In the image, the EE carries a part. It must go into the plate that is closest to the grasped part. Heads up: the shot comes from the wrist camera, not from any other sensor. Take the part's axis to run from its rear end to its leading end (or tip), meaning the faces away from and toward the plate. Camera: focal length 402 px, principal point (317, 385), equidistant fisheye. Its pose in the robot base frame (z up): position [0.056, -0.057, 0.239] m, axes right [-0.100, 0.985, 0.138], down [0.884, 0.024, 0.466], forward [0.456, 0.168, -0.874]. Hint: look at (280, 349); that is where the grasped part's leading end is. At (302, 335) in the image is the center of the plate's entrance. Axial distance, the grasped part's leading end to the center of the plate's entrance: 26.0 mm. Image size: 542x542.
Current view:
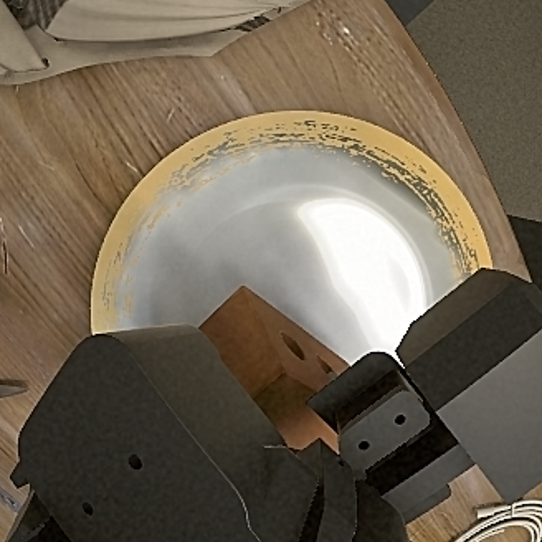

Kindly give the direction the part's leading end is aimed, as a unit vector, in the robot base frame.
[-0.37, -0.32, -0.87]
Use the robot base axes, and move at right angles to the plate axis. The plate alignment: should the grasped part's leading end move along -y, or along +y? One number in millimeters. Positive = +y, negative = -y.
14.2
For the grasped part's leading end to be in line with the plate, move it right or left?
right
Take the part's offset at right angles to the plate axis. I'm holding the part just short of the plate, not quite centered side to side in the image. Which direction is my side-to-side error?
Leftward.
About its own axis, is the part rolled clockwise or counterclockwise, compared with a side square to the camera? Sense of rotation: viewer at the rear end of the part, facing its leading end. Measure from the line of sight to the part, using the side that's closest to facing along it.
counterclockwise
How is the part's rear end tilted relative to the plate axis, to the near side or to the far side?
far side
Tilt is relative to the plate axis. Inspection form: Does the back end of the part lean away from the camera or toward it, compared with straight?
The back end leans 27° away from the camera.
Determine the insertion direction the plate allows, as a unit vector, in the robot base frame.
[0.00, 0.00, -1.00]
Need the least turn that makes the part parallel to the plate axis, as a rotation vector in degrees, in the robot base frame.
[19, -22, 0]
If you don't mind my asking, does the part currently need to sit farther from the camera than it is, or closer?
farther
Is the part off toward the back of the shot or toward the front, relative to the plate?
Toward the front
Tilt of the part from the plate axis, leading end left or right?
left
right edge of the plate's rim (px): (491, 297)
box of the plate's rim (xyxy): [95, 116, 491, 493]
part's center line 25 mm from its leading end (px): (298, 384)
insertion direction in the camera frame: [-0.14, -0.47, 0.87]
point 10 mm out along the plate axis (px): (303, 341)
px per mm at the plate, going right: 1.7
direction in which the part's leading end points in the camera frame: [-0.40, -0.74, 0.54]
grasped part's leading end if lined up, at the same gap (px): (307, 352)
